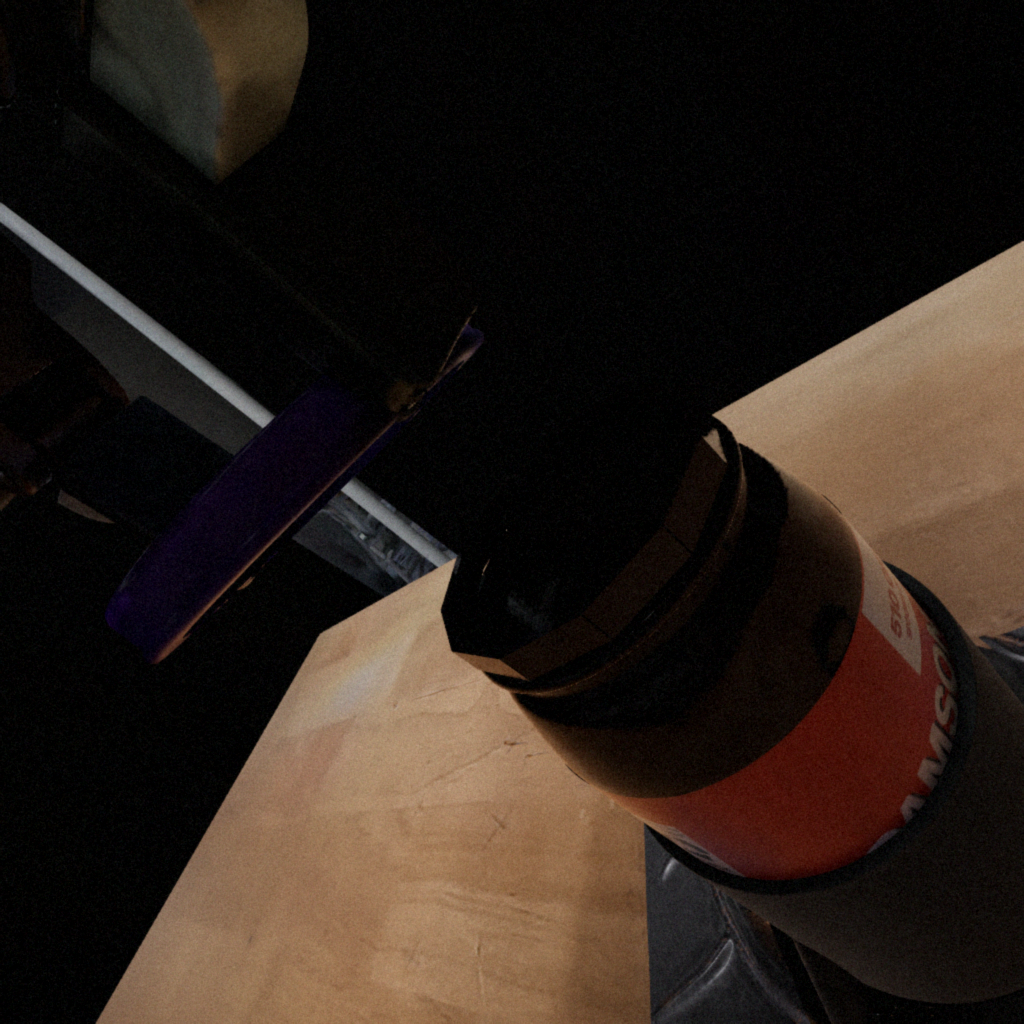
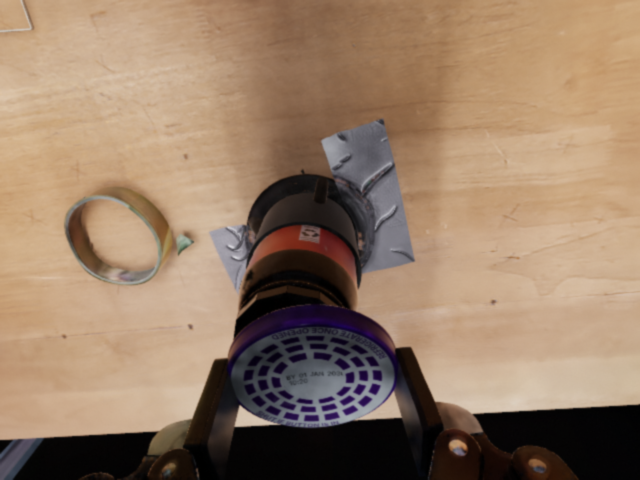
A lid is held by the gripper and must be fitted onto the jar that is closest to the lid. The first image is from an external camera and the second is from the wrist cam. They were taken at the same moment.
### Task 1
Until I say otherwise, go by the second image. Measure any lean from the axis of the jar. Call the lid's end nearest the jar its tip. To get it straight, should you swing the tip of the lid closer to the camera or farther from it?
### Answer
farther
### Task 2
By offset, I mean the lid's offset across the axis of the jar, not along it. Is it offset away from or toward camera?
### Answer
Toward
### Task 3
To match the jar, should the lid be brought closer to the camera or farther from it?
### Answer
Farther
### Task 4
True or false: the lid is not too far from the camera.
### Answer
True
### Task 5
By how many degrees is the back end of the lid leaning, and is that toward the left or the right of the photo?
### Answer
4.8°, toward the right.
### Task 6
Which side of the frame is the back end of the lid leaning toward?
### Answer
Right
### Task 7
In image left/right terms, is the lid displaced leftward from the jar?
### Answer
No
